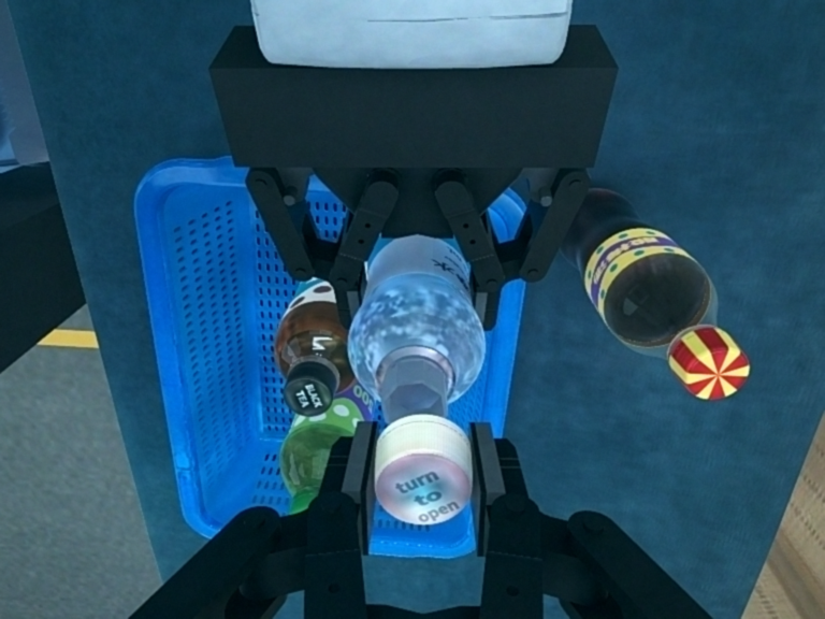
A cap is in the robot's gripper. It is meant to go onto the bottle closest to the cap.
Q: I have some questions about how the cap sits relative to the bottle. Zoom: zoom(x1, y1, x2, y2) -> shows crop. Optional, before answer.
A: zoom(320, 310, 540, 530)
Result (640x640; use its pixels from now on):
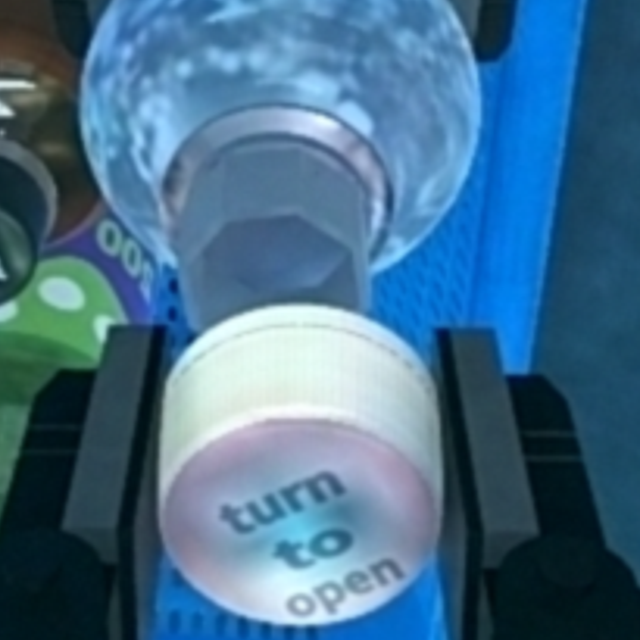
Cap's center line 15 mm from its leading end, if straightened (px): [299, 515]
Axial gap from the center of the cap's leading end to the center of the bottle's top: 29.1 mm
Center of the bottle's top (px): [274, 286]
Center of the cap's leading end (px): [300, 417]
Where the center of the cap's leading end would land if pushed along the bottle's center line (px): [300, 264]
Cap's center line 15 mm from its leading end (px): [299, 514]
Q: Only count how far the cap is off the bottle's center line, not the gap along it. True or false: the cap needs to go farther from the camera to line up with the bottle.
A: True
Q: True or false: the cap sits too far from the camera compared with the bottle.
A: False
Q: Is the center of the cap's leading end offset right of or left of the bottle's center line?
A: Right
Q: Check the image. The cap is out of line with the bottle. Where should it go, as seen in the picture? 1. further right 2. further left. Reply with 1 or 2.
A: 2
